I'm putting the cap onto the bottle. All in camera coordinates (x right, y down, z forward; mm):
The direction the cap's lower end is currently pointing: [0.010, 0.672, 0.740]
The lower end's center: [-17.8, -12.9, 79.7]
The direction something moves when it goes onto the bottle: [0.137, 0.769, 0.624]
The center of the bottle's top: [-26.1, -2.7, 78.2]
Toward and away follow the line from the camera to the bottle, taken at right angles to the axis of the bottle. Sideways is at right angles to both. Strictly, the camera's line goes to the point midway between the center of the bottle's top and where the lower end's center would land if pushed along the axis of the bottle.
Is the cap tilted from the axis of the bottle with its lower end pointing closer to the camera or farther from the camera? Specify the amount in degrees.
11° farther

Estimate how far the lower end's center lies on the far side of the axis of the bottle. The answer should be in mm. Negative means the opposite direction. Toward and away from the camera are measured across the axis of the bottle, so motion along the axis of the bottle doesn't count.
3.5

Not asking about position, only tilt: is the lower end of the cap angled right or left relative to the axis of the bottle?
left

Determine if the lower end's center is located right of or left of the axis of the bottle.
right
